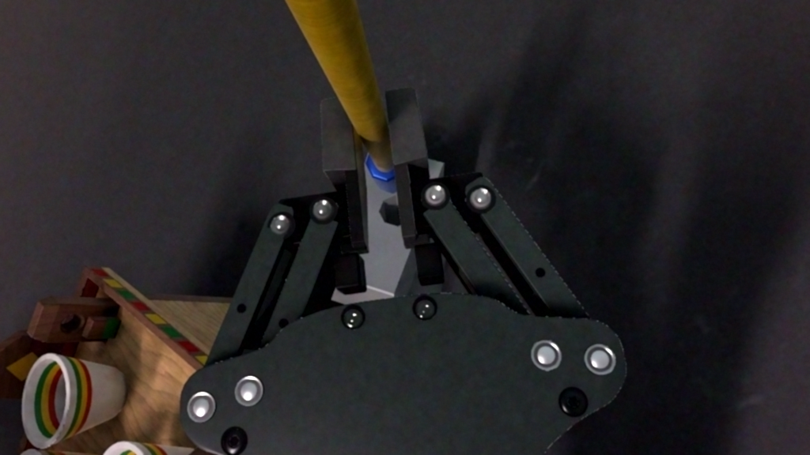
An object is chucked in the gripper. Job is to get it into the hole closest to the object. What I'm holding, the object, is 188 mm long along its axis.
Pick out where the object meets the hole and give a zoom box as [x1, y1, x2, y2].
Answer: [290, 10, 520, 240]
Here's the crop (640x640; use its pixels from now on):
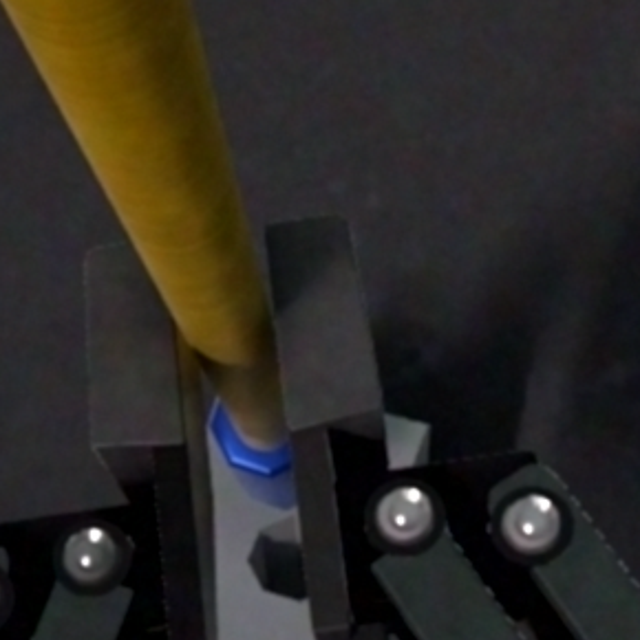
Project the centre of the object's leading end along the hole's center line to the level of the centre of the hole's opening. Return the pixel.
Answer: [288, 515]
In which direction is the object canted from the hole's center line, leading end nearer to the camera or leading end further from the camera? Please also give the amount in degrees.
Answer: 25° further
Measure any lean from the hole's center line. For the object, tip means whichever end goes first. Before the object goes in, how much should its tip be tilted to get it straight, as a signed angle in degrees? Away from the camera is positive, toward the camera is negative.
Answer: -25°
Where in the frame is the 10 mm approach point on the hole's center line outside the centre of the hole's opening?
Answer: [294, 526]
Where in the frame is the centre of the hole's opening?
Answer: [297, 557]
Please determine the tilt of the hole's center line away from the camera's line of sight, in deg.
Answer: 29
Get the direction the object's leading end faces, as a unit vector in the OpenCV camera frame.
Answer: [0.03, 0.04, 1.00]
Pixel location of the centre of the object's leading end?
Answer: [283, 463]
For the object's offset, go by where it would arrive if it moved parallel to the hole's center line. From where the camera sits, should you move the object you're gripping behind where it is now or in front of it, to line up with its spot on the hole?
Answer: In front
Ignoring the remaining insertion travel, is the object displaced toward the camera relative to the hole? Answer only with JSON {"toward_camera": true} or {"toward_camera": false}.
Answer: {"toward_camera": false}
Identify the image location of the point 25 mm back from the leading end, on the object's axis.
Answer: [273, 439]
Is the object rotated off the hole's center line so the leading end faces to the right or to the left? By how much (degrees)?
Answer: 2° right
